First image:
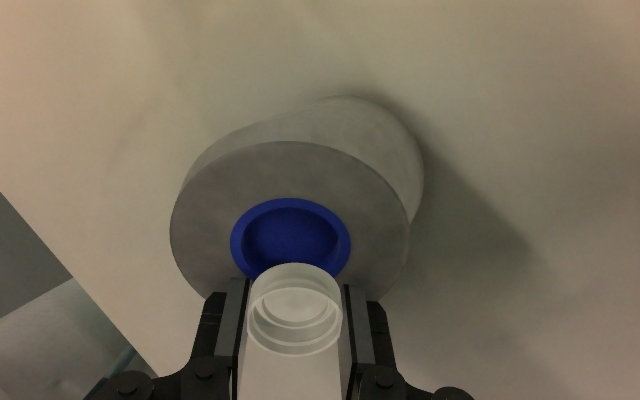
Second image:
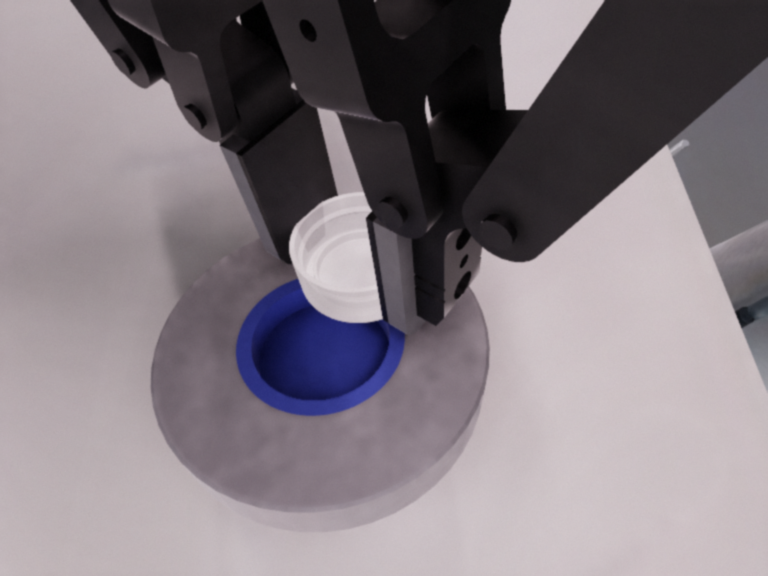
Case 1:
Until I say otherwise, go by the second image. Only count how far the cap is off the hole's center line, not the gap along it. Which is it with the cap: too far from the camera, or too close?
Too far from the camera, 15.8 mm.

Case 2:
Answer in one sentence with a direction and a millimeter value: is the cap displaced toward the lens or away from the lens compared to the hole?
It is displaced 15.8 mm away from the lens.

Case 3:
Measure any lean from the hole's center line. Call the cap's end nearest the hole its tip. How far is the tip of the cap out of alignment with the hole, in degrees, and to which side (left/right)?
2 degrees, right

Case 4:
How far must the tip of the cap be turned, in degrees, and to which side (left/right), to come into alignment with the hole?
2 degrees, left

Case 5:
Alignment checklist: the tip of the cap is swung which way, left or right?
right

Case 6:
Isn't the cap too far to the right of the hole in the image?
Yes

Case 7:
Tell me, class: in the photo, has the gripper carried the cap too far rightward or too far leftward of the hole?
It has carried it too far rightward.

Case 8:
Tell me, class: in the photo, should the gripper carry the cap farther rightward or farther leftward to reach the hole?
It should carry it farther leftward.
